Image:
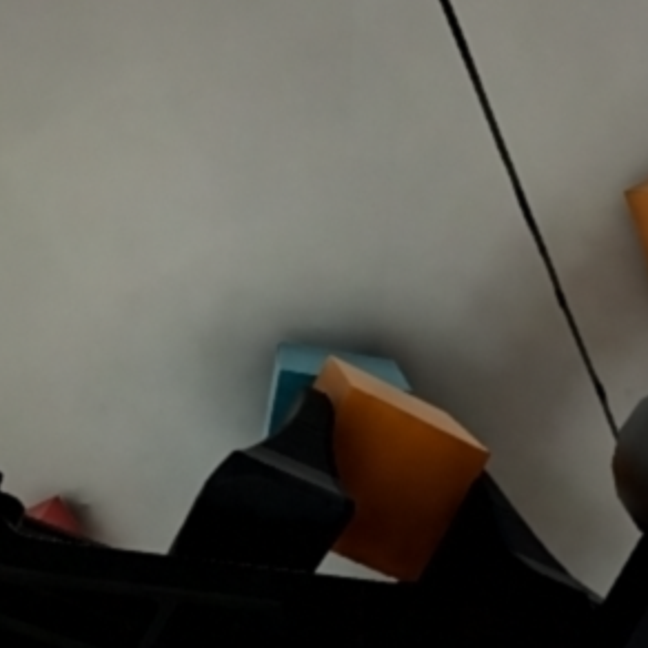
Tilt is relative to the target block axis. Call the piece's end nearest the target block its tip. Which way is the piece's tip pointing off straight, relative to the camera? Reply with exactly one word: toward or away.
away
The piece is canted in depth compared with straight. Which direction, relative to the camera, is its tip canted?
Away from the camera
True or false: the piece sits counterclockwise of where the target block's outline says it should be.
False.
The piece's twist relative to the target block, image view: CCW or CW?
CW
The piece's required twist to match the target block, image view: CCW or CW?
CCW
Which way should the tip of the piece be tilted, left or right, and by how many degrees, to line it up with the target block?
Right, 4 degrees
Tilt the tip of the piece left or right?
Right
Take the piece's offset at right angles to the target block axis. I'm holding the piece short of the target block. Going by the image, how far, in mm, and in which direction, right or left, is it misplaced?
6.9 mm, right
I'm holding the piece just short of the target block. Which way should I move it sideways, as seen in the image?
Left.
